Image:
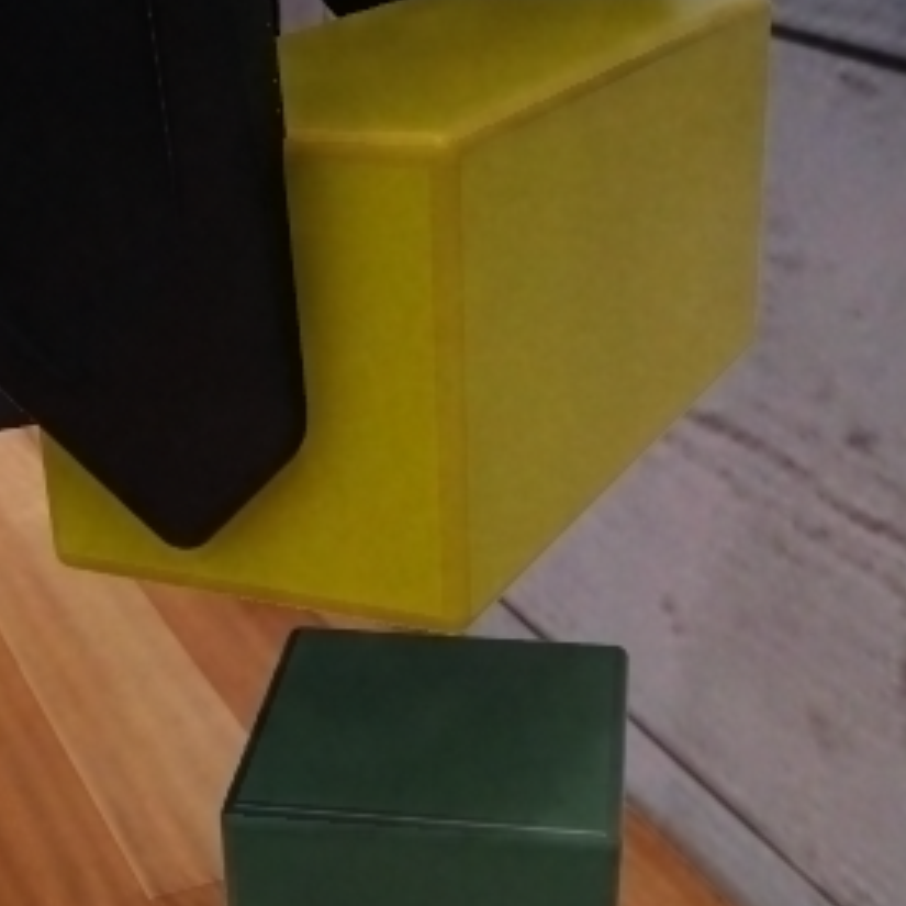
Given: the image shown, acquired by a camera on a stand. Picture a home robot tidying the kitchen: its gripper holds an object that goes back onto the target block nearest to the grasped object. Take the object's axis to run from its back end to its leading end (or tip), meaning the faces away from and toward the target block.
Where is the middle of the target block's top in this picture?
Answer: (437, 718)
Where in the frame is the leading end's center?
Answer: (450, 445)
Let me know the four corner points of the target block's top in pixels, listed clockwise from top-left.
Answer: (289, 621), (628, 640), (621, 838), (217, 808)
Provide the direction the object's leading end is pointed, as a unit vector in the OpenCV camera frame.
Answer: [0.05, 0.90, 0.43]
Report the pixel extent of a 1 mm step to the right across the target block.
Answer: 12.9
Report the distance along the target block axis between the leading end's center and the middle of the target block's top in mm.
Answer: 21.8 mm
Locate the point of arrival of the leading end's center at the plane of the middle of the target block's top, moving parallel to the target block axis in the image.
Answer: (447, 701)
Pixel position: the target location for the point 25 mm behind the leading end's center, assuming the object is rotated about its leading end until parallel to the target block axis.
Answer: (454, 97)
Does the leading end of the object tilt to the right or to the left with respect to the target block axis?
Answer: Right
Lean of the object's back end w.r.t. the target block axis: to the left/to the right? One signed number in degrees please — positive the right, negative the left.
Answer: -2
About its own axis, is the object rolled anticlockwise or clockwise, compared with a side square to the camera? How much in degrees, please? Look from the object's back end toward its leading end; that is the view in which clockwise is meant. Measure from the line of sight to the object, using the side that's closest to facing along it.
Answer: Clockwise, 25 degrees
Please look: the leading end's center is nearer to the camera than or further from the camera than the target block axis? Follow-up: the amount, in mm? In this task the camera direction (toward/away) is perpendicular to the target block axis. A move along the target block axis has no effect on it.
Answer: Further, 2.6 mm
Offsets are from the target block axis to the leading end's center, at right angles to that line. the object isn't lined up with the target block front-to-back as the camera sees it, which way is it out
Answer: back, away from the camera
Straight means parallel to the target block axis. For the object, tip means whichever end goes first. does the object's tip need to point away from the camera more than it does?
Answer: yes
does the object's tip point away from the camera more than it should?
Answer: no
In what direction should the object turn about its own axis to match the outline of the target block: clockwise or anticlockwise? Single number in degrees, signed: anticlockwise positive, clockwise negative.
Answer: +19
